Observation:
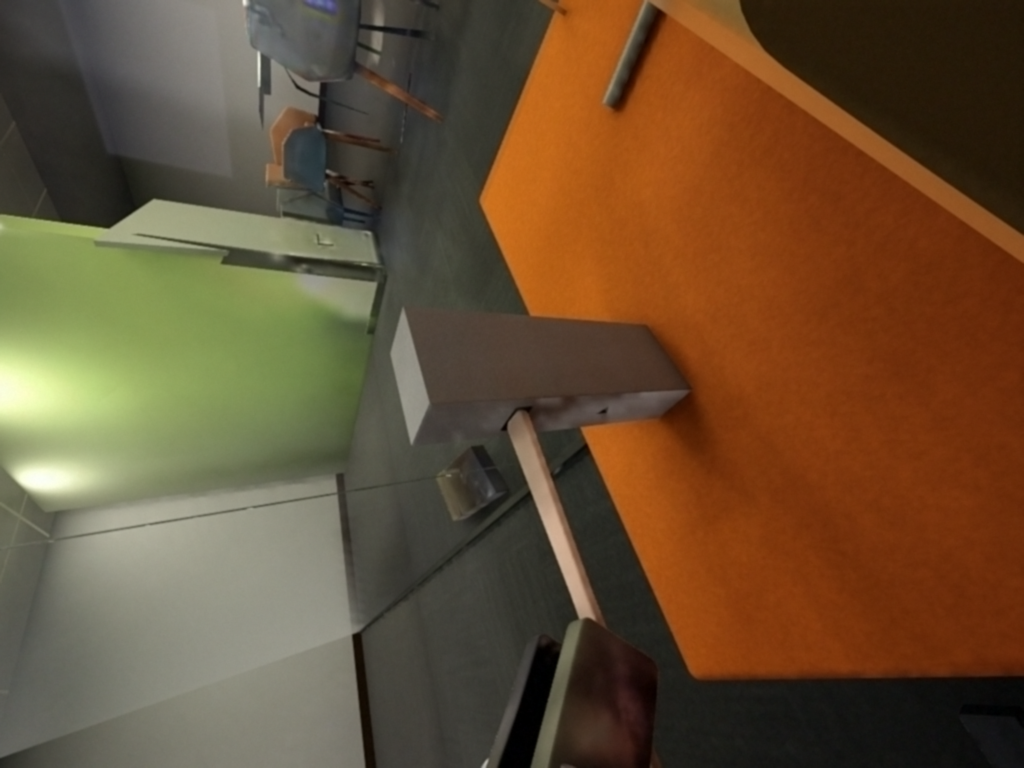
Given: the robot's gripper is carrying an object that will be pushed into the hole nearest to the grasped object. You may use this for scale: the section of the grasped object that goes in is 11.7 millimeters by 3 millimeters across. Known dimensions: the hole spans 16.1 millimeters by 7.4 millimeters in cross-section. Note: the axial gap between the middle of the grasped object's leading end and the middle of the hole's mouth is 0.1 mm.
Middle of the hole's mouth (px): (516, 418)
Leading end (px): (515, 416)
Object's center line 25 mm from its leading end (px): (539, 480)
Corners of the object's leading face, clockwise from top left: (518, 407), (525, 407), (512, 423), (505, 423)
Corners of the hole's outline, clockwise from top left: (516, 407), (533, 406), (515, 429), (499, 431)
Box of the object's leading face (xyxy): [505, 407, 525, 423]
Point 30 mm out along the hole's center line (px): (546, 495)
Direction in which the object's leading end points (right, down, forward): [-0.31, -0.80, 0.51]
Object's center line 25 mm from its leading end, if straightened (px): (541, 479)
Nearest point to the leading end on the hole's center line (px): (516, 419)
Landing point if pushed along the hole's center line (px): (515, 415)
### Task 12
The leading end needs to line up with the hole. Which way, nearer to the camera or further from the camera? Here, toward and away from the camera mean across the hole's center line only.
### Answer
Further
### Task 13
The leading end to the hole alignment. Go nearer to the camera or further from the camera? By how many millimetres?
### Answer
3 mm further
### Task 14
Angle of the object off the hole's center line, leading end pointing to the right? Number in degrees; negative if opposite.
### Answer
1
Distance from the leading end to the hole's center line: 3 mm
